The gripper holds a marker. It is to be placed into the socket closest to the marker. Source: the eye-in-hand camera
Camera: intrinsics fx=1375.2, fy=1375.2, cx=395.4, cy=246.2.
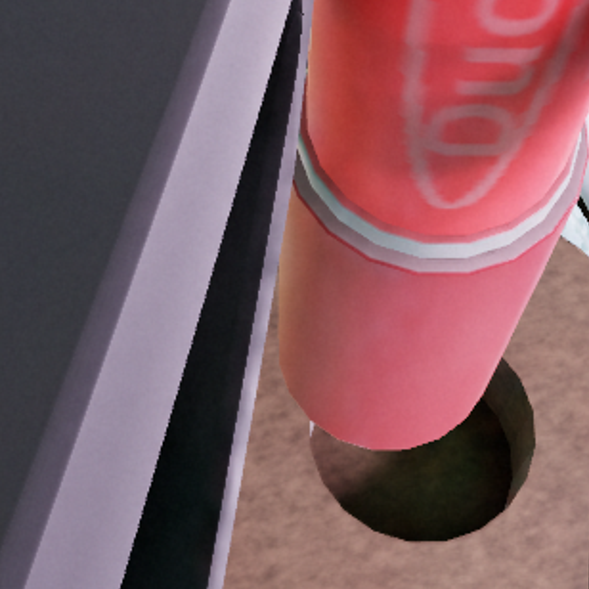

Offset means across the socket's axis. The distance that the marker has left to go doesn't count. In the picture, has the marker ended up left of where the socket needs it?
Yes
